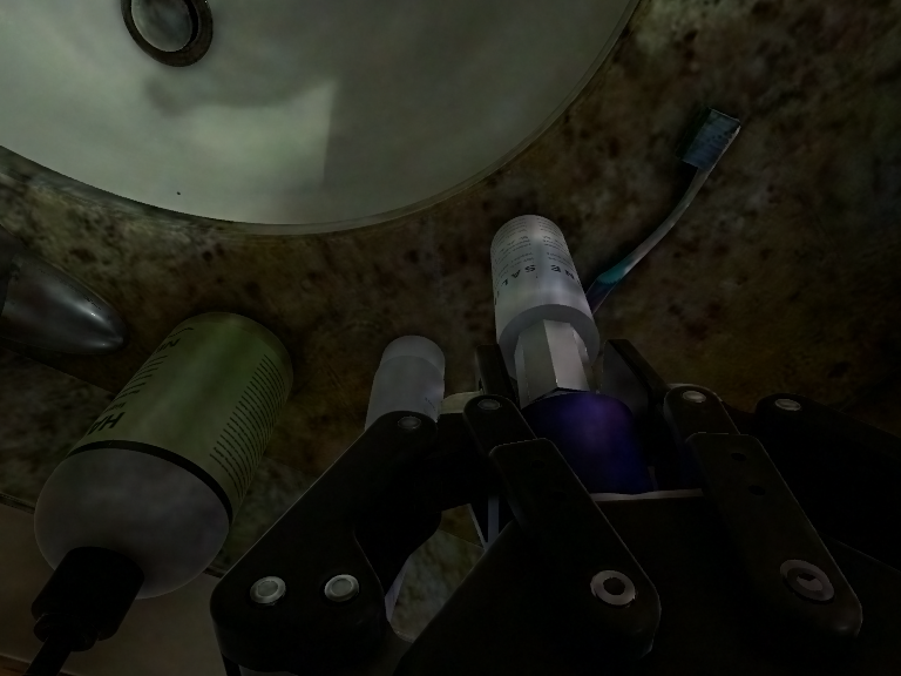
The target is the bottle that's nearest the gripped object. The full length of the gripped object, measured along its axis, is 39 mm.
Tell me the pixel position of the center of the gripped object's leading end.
(567, 428)
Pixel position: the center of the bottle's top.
(564, 418)
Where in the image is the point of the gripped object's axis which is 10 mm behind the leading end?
(574, 461)
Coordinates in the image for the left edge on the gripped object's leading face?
(504, 439)
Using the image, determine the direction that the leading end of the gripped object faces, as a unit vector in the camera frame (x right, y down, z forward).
[-0.03, -0.74, 0.67]
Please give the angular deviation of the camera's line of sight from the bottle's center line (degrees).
43°
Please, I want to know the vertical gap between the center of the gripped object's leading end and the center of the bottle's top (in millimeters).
6.6 mm
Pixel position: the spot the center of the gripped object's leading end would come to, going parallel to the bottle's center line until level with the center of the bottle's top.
(564, 412)
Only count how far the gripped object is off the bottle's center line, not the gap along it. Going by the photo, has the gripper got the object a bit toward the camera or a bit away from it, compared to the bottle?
A bit toward the camera, 2.2 mm.
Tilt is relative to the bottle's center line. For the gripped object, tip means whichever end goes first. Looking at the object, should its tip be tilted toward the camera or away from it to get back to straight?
away
